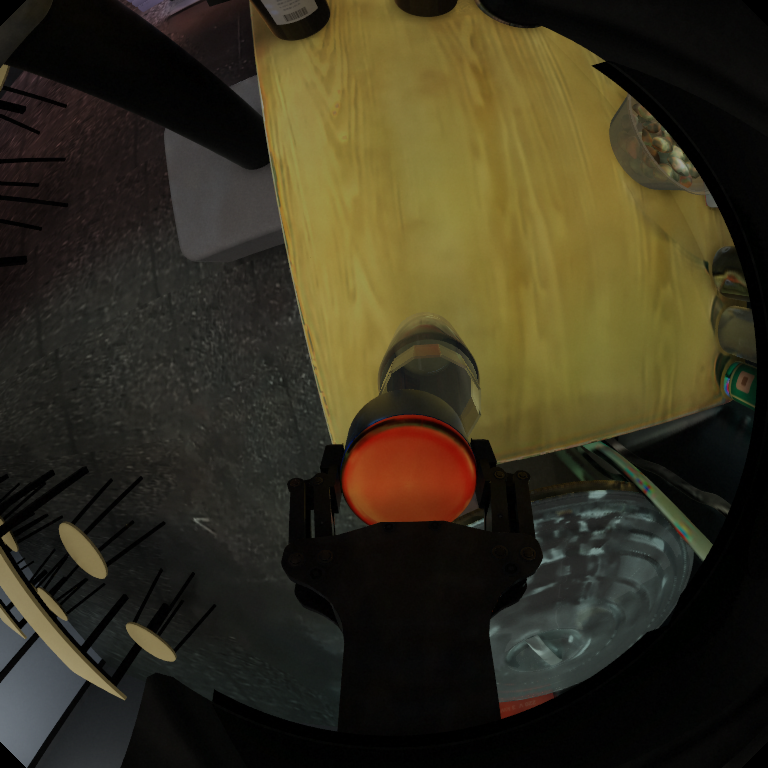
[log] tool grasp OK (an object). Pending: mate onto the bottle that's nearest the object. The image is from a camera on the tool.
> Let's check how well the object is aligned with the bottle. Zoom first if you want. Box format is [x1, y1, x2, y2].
[350, 320, 580, 550]
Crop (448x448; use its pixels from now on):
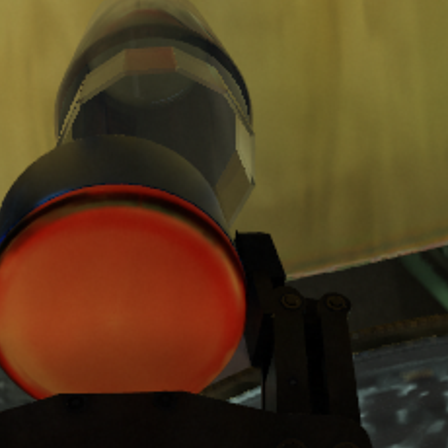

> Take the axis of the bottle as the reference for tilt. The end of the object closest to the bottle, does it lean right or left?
It leans left.

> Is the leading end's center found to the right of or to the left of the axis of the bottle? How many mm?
12 mm left

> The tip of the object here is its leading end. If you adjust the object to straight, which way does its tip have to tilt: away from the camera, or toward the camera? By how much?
Toward the camera, 2 degrees

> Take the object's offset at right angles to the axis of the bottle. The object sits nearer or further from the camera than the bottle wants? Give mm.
Further, 19 mm.

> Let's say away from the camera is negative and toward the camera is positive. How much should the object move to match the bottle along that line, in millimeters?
+19 mm
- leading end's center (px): (109, 244)
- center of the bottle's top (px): (156, 166)
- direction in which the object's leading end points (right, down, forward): [0.03, -0.25, 0.97]
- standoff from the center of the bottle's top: 9 mm
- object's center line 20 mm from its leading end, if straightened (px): (106, 279)
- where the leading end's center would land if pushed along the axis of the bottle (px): (111, 230)
